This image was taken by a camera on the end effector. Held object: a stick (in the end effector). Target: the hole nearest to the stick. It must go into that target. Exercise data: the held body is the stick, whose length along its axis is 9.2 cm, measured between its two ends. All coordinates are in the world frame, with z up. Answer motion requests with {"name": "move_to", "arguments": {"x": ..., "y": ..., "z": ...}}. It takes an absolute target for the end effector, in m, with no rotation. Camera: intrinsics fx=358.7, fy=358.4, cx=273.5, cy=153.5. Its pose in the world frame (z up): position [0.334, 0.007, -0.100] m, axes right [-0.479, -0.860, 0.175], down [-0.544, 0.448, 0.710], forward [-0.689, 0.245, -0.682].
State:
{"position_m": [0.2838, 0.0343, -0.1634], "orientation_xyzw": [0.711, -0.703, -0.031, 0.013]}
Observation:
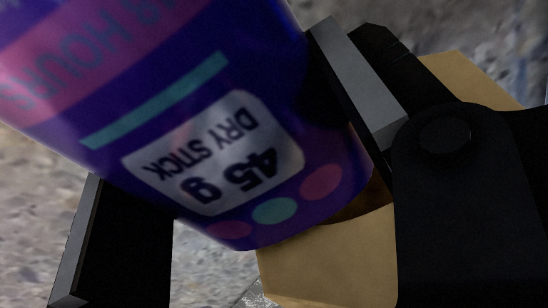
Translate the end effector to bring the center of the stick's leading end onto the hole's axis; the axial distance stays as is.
{"name": "move_to", "arguments": {"x": 0.2838, "y": 0.0105, "z": -0.1630}}
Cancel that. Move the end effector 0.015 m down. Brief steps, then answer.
Now at [0.2838, 0.0343, -0.1634]
Move by [0.0000, 0.0000, -0.0150]
x: 0.2838 + 0.0000 = 0.2838
y: 0.0343 + 0.0000 = 0.0343
z: -0.1634 - 0.0150 = -0.1784
So: {"name": "move_to", "arguments": {"x": 0.2838, "y": 0.0343, "z": -0.1784}}
